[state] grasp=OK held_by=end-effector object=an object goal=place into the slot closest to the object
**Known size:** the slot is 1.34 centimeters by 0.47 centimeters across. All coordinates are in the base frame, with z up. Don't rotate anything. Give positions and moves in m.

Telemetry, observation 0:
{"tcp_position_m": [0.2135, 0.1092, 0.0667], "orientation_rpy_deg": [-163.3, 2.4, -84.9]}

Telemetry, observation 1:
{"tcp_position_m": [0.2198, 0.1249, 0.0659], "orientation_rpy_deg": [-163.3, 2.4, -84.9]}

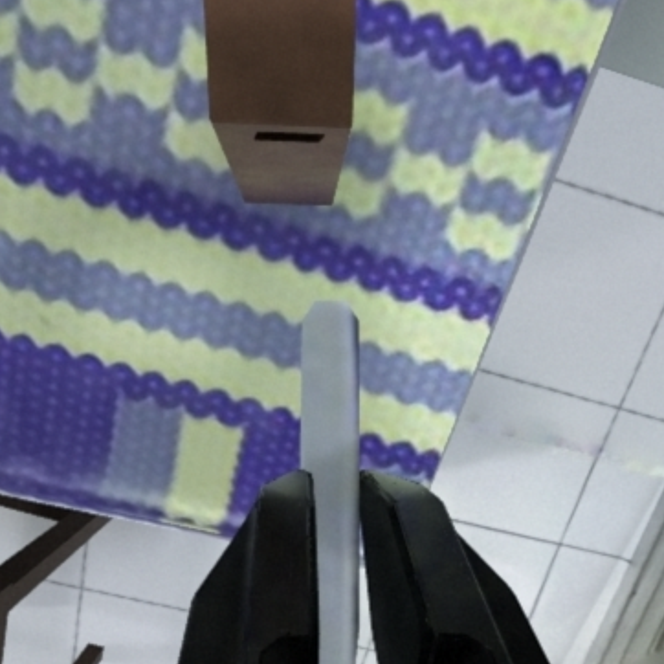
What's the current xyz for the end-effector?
[0.2198, 0.1249, 0.0659]

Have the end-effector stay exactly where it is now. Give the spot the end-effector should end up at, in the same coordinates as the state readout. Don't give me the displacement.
[0.2198, 0.1249, 0.0659]

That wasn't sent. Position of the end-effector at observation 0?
[0.2135, 0.1092, 0.0667]

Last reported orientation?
[-163.3, 2.4, -84.9]
